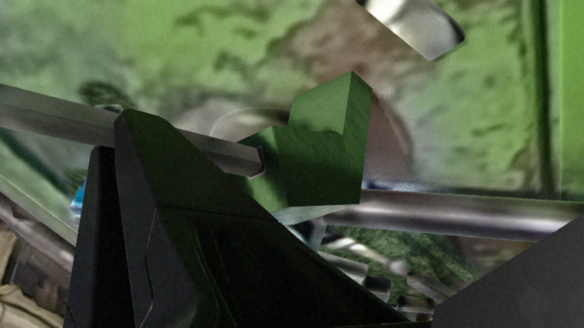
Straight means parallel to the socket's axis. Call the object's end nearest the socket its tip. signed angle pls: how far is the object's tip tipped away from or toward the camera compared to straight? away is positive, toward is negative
-5°
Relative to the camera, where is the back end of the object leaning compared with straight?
Away from the camera
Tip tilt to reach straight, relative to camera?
5° away from the camera.
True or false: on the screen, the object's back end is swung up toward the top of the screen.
True
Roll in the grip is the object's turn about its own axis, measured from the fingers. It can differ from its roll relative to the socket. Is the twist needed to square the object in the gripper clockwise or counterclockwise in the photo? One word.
counterclockwise
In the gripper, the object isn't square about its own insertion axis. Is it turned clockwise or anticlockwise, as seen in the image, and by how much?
clockwise, 6°
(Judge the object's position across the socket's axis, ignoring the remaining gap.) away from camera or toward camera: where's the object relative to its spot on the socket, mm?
toward camera, 2 mm
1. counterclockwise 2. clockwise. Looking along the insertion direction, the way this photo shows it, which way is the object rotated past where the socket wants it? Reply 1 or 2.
1
